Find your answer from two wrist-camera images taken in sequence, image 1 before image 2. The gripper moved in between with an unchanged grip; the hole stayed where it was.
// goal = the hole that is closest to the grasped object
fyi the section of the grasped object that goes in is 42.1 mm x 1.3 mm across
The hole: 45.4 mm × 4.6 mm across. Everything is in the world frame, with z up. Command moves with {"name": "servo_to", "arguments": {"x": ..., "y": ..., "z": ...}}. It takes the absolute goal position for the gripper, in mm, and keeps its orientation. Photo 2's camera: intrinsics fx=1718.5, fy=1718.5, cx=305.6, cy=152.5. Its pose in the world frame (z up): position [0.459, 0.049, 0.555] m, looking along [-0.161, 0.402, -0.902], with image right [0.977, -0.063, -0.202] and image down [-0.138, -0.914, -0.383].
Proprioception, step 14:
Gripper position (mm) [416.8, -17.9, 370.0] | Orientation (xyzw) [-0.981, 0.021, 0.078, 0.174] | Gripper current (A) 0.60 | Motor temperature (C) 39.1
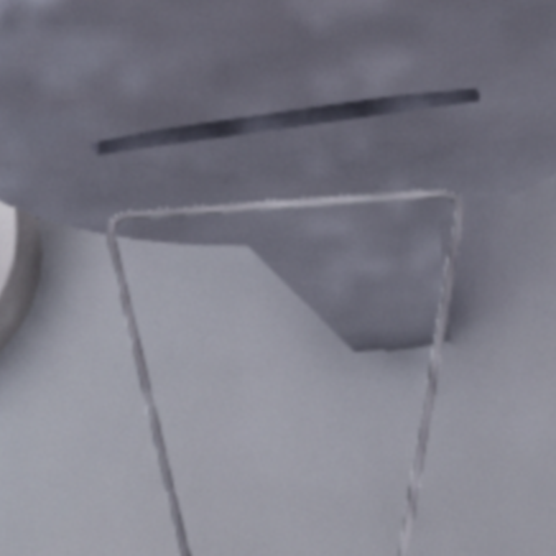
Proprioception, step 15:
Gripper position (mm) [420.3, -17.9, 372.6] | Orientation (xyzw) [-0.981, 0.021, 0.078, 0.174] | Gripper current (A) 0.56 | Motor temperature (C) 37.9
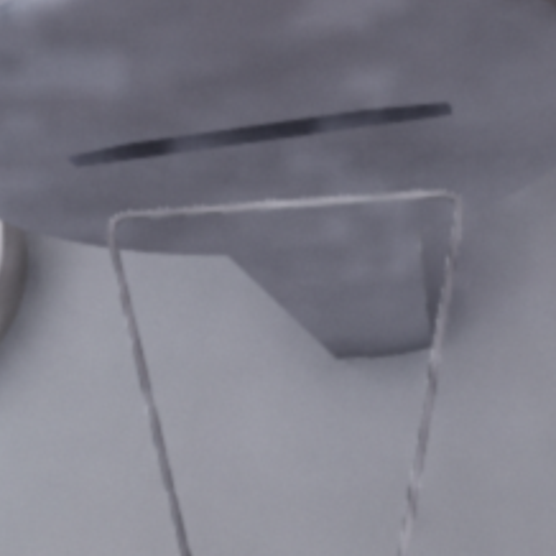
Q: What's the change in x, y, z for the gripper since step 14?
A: [3.5, 0.0, 2.6]
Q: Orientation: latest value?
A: [-0.981, 0.021, 0.078, 0.174]
